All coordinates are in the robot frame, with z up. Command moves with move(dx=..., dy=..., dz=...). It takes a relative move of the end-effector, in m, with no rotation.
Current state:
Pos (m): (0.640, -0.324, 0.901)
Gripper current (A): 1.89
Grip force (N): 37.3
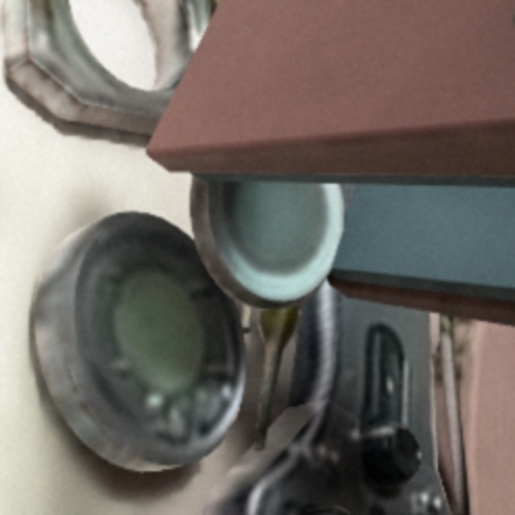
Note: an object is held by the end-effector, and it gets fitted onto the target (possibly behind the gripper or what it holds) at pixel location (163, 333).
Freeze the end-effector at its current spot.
move(dx=0.000, dy=0.000, dz=0.000)
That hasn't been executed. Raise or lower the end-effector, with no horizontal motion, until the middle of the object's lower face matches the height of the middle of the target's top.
move(dx=0.000, dy=0.000, dz=-0.013)
